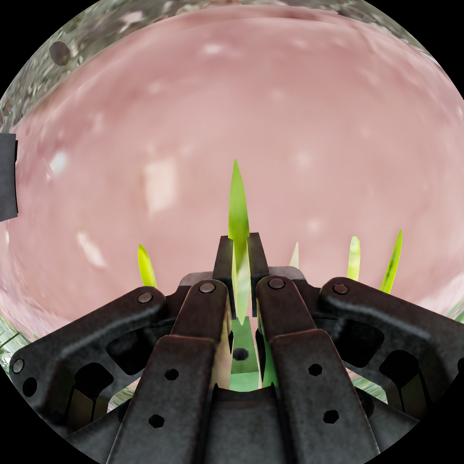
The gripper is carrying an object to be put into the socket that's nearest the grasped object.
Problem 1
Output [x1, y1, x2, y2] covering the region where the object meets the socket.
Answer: [190, 270, 310, 390]
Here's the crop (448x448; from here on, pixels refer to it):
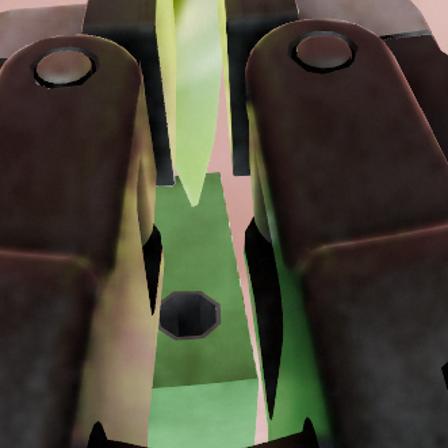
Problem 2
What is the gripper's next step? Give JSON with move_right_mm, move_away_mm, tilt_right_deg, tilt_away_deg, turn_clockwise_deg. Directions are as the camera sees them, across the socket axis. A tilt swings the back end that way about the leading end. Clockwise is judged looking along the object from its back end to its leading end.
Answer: {"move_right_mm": -2.5, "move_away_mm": -3.4, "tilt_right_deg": -1, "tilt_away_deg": 2, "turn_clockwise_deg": 0}
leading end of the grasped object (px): (194, 205)
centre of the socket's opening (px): (186, 314)
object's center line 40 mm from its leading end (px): (187, 6)
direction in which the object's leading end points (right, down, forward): [0.05, 0.96, 0.28]
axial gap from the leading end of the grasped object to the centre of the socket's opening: 27.4 mm
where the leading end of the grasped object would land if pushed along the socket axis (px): (199, 301)
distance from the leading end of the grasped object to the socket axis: 4.2 mm
